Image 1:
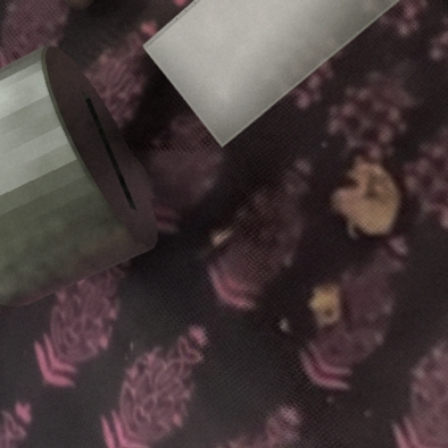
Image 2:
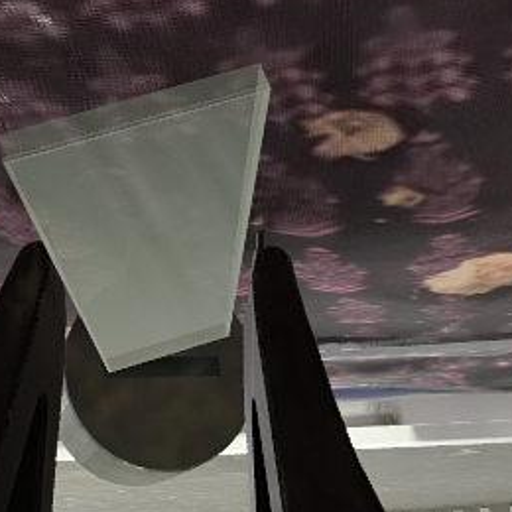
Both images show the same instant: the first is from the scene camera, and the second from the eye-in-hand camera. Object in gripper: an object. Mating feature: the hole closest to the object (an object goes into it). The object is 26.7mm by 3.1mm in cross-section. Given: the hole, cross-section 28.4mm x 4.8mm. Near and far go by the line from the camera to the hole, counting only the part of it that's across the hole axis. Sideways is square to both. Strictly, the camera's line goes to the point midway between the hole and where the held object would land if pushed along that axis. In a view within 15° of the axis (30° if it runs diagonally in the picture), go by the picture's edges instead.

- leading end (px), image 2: (167, 347)
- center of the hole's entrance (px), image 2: (162, 367)
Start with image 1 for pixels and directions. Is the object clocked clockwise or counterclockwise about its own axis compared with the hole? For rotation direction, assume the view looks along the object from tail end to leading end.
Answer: counterclockwise
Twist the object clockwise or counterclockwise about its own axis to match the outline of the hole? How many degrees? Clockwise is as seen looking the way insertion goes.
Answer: 13° clockwise
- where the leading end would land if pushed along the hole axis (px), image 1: (103, 136)
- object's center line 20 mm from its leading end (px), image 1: (255, 37)
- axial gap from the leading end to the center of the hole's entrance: 19.6 mm
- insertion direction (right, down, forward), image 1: [-0.91, 0.39, 0.10]
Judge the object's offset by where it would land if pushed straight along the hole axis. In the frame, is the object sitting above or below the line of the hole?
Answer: Above
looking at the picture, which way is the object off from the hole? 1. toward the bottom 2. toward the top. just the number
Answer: 2
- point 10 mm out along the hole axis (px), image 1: (150, 132)
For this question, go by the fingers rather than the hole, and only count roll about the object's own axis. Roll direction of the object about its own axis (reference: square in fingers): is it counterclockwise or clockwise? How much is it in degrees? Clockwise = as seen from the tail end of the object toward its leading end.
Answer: 17° counterclockwise
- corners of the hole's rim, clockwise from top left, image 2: (103, 357), (219, 356), (220, 376), (103, 378)
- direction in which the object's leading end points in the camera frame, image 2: [0.04, 0.42, 0.91]
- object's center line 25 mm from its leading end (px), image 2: (163, 318)
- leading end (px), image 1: (183, 98)
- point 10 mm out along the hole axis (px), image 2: (172, 357)
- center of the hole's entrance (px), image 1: (109, 151)
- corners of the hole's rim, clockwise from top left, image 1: (81, 89), (89, 97), (137, 210), (130, 208)
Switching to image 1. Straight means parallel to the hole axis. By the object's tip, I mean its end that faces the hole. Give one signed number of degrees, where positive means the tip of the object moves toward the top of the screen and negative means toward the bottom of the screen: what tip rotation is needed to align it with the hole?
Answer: 14
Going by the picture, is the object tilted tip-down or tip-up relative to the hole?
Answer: tip-down
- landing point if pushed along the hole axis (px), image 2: (148, 368)
